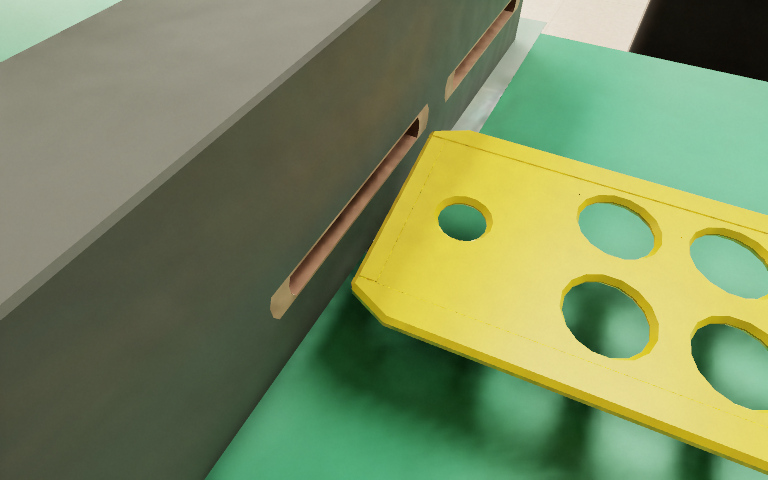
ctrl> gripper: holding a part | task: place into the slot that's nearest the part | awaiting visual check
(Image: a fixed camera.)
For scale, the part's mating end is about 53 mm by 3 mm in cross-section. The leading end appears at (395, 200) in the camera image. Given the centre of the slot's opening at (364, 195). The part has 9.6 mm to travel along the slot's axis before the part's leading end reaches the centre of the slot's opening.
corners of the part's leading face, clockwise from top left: (432, 126), (431, 136), (347, 296), (347, 287)
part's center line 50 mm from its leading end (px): (653, 284)
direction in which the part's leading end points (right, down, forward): [-0.93, -0.32, 0.20]
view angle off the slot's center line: 67°
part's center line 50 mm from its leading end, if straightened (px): (660, 298)
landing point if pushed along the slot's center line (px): (354, 184)

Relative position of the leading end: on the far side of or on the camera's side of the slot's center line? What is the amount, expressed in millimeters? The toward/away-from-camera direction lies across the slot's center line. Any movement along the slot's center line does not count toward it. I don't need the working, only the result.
camera's side, 6.9 mm

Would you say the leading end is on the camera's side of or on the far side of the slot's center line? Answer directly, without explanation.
camera's side

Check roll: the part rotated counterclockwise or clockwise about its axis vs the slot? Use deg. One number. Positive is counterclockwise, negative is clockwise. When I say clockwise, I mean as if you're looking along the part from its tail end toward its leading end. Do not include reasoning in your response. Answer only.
0

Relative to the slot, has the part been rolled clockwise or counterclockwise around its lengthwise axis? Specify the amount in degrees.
0°

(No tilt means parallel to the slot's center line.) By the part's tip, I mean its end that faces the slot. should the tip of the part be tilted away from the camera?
yes

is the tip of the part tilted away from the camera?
no

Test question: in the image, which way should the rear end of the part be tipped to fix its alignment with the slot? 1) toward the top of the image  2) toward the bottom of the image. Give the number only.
2

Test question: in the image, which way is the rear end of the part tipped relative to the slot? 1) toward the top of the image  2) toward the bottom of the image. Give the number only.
1
